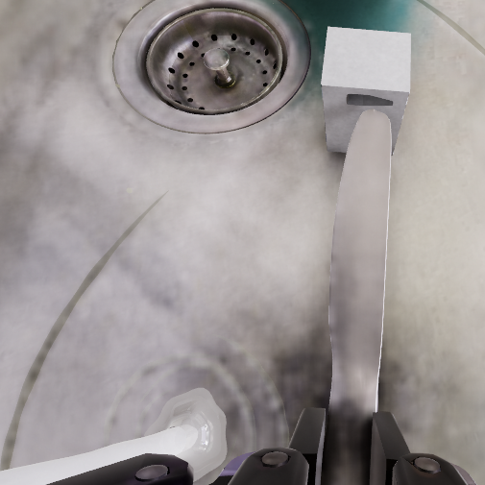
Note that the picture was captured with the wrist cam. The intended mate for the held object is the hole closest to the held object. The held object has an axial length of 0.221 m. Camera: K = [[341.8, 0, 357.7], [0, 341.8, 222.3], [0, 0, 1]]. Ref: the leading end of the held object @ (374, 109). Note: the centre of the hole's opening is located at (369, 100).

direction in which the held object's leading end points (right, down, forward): [0.07, -0.94, 0.32]
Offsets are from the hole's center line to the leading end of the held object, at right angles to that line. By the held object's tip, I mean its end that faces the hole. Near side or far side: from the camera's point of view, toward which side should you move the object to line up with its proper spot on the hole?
Far side
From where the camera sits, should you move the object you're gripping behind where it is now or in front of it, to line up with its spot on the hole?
Behind
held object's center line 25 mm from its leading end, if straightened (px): (371, 165)
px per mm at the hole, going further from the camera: 1.6
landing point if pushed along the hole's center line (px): (375, 93)
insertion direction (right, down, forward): [0.06, -0.94, 0.33]
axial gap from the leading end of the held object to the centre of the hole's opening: 7 mm
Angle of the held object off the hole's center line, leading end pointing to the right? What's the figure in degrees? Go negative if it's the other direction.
1
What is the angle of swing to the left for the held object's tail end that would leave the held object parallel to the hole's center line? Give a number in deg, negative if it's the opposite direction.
-1
